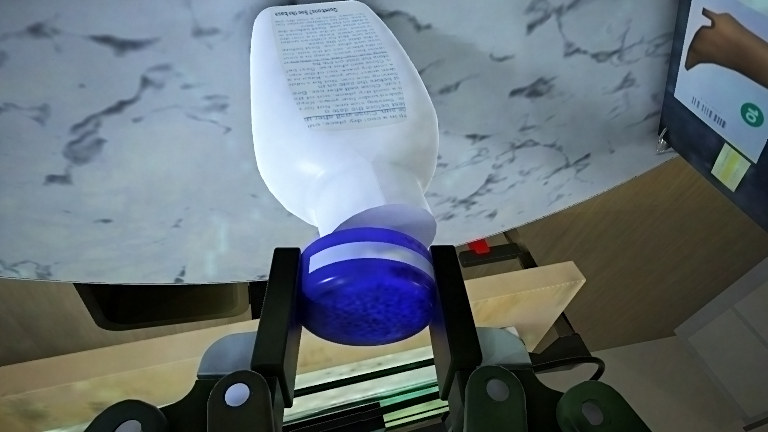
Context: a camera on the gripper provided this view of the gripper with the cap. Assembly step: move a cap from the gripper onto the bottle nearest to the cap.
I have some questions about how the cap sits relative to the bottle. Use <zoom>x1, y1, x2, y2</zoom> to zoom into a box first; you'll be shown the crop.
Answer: <zoom>180, 130, 440, 390</zoom>
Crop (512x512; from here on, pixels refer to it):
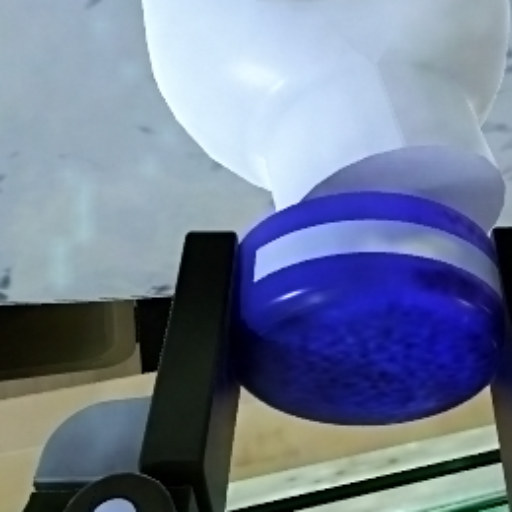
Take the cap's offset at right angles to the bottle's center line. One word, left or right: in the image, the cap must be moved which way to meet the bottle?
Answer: right
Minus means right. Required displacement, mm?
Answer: -7 mm
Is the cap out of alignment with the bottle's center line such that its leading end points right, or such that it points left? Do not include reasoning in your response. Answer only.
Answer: right
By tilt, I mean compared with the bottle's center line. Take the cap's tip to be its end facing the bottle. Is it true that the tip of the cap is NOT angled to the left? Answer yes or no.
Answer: yes
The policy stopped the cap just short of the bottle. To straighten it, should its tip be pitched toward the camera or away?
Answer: Its tip should be pitched toward the camera.
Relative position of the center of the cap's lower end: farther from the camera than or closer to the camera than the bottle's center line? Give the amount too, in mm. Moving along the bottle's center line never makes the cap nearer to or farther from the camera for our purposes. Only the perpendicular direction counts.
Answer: closer, 2 mm
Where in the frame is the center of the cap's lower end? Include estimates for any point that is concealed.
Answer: [366, 274]
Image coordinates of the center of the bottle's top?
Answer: [397, 224]
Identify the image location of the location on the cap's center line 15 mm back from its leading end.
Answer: [367, 363]
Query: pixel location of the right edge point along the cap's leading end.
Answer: [498, 257]
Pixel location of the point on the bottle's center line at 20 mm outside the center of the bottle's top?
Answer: [433, 332]
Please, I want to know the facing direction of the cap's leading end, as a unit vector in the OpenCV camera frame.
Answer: [-0.04, -0.74, 0.67]
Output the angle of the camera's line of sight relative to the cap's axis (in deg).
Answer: 55.0°
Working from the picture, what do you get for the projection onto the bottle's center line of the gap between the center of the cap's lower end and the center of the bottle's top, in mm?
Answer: 8 mm
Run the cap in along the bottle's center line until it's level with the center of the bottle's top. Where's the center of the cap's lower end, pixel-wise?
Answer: [353, 232]
